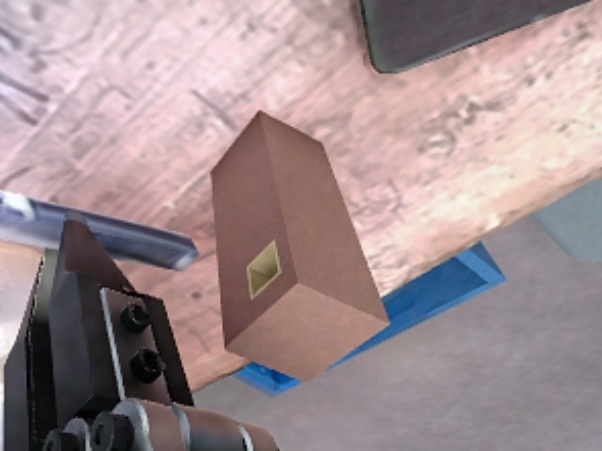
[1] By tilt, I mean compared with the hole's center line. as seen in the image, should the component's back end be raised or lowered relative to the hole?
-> it should be raised.
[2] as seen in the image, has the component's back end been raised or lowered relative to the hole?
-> it's been lowered.
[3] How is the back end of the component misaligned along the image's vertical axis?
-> Tilted down
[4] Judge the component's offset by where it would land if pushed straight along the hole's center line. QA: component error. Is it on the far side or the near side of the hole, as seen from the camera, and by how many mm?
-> Far side, 16.1 mm
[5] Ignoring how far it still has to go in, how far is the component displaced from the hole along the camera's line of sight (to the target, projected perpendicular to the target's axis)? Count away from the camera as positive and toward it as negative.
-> +16.1 mm
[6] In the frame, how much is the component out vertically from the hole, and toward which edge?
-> 4.7 mm, toward the bottom edge
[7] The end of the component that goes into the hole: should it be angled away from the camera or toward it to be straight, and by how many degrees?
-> Toward the camera, 24°
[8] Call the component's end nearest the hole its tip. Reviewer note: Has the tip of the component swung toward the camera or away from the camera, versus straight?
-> The tip has swung 24° away from the camera.
